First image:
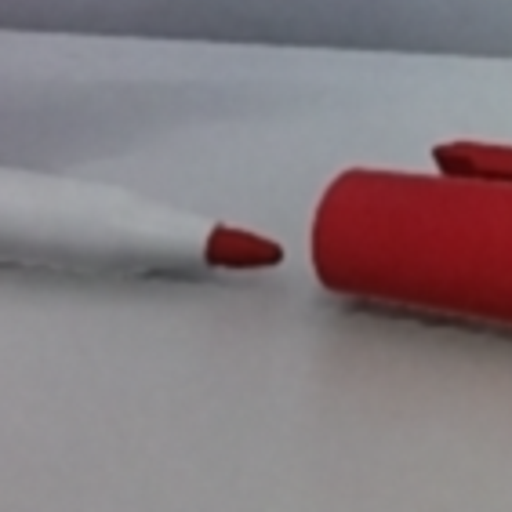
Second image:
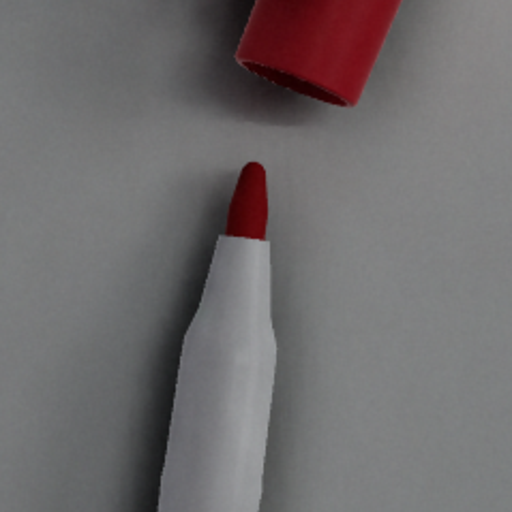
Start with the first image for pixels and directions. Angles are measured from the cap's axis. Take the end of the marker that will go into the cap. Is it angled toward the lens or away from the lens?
Away from the lens
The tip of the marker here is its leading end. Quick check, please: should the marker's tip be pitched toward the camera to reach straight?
Yes
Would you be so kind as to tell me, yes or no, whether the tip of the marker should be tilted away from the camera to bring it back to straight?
No
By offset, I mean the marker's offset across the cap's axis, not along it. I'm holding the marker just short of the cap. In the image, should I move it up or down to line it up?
up
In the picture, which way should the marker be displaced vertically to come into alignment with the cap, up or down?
Up
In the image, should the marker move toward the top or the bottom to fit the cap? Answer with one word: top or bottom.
top
